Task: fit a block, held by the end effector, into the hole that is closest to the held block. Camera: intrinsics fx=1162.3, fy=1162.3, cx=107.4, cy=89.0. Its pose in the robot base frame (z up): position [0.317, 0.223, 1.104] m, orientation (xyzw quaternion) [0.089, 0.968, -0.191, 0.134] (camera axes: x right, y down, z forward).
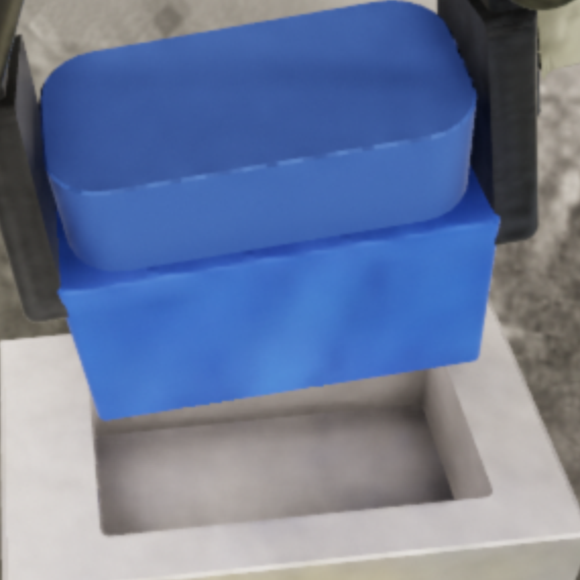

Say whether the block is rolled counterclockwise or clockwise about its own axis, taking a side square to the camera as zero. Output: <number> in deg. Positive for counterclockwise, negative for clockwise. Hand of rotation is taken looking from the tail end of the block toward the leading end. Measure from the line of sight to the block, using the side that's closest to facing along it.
6

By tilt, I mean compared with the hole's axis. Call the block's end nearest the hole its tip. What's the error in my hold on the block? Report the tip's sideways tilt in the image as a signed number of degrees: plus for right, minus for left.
5°

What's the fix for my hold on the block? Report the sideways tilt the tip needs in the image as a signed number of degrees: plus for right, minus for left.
-5°

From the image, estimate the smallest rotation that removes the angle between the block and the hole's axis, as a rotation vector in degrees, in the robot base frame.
[7, -6, -1]

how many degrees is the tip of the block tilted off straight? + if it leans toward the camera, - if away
-8°

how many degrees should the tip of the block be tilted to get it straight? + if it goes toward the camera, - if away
+8°

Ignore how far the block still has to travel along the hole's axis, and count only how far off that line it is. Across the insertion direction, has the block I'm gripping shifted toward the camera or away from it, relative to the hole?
It has shifted away from the camera.

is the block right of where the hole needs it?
no

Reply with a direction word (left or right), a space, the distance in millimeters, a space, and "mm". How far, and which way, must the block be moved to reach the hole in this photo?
right 2.6 mm

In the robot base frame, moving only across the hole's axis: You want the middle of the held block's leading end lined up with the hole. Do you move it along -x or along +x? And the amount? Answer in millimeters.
-x, 1.2 mm
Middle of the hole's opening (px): (279, 429)
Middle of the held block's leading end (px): (270, 310)
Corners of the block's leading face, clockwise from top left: (84, 266), (427, 208), (482, 360), (98, 422)
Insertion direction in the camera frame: [0.05, 0.77, 0.63]
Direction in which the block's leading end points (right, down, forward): [0.15, 0.68, 0.72]
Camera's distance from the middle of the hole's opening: 21.4 cm
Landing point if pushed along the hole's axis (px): (267, 377)
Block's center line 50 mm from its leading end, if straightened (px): (282, 85)
